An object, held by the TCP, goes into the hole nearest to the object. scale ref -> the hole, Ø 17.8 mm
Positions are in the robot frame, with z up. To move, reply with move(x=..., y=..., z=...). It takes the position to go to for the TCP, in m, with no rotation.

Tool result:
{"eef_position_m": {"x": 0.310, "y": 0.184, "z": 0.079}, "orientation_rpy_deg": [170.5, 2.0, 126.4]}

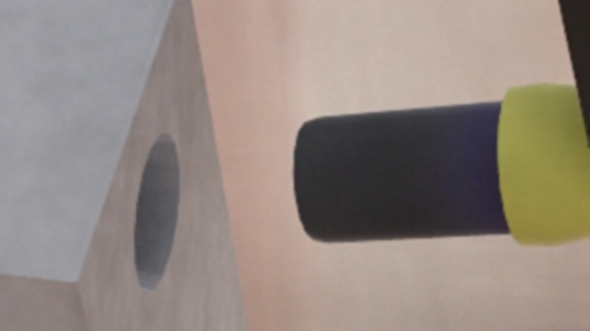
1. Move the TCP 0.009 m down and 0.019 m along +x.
move(x=0.329, y=0.184, z=0.070)
